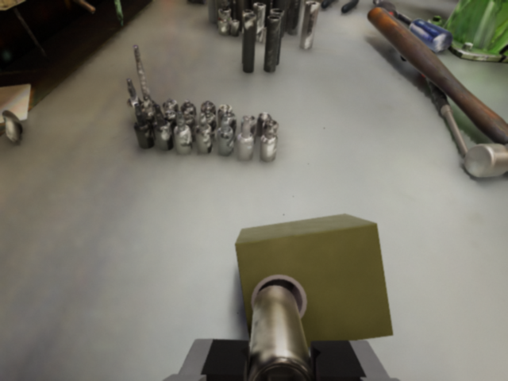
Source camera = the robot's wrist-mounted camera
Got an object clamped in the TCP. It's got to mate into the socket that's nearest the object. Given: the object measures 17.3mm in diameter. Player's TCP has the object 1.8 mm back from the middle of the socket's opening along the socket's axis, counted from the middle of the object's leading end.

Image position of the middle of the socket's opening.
(279, 301)
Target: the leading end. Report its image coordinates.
(274, 305)
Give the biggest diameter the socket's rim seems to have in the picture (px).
47 px
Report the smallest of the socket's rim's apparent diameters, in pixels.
46 px
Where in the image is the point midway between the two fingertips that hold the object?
(280, 361)
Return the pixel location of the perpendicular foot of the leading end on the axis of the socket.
(279, 303)
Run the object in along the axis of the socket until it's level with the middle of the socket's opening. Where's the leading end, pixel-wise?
(274, 303)
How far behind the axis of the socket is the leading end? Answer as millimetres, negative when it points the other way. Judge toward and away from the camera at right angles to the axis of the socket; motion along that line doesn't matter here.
0.4
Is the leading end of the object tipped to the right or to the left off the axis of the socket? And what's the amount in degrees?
Right, 1 deg
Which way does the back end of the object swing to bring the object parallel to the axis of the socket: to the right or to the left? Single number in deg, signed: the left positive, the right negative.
-1
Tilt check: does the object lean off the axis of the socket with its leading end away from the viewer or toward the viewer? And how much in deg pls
Toward, 1 deg
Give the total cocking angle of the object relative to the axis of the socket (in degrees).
2 deg
